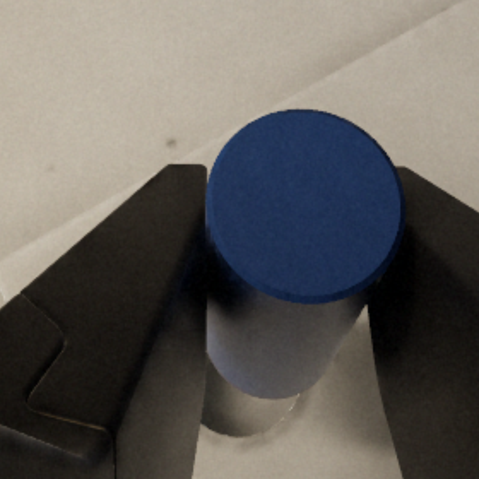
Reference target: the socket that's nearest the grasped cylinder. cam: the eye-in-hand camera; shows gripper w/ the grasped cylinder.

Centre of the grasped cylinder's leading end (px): (270, 328)
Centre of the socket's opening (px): (238, 368)
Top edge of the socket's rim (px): (237, 305)
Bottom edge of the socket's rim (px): (240, 436)
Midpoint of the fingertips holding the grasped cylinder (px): (269, 216)
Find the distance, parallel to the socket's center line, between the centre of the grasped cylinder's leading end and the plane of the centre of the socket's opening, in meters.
Can't tell exactly from nearly end-on: roughly 0.0150 to 0.0310 m. A look from the side would help.
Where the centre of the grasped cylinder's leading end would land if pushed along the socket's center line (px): (276, 366)
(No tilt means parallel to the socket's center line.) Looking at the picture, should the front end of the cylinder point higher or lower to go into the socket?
lower
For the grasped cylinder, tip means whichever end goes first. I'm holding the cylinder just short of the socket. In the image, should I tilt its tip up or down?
Down
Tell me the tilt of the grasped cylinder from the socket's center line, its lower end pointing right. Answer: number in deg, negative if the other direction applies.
-6
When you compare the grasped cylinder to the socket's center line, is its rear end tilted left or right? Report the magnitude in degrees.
Right, 6 degrees
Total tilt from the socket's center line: 6 degrees
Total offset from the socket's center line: 0.0050 m
